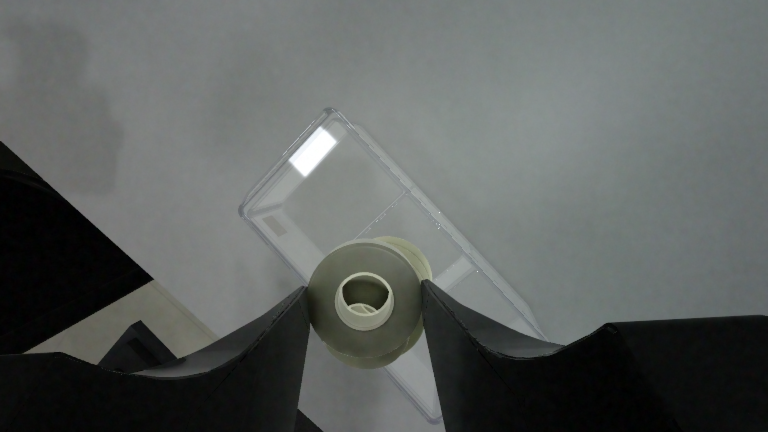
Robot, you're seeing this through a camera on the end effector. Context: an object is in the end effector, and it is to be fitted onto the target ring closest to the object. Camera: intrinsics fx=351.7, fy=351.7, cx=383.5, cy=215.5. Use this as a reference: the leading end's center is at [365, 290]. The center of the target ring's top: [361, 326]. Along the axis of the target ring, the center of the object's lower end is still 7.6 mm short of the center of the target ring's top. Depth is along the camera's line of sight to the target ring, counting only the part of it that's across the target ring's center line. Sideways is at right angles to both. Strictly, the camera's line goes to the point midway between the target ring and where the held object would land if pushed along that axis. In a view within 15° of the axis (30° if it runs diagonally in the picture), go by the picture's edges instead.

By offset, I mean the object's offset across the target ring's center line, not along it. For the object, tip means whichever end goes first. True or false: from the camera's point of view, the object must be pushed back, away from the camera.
True
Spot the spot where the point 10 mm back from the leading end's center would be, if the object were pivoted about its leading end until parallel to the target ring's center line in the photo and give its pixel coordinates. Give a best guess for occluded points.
[360, 299]
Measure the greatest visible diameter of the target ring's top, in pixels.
97
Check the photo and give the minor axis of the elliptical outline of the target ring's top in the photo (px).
86
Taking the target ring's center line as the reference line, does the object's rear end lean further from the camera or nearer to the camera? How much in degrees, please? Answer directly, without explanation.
13 deg nearer
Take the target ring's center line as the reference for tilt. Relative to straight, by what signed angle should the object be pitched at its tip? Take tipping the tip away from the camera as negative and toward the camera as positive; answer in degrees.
+13°
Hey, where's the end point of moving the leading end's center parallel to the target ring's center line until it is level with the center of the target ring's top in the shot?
[369, 284]
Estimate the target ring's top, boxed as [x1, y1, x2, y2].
[315, 280, 409, 370]
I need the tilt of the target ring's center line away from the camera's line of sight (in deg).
31
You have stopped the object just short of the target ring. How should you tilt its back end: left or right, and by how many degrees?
Left, 7°
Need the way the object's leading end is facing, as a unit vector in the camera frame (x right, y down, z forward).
[-0.02, -0.04, 1.00]
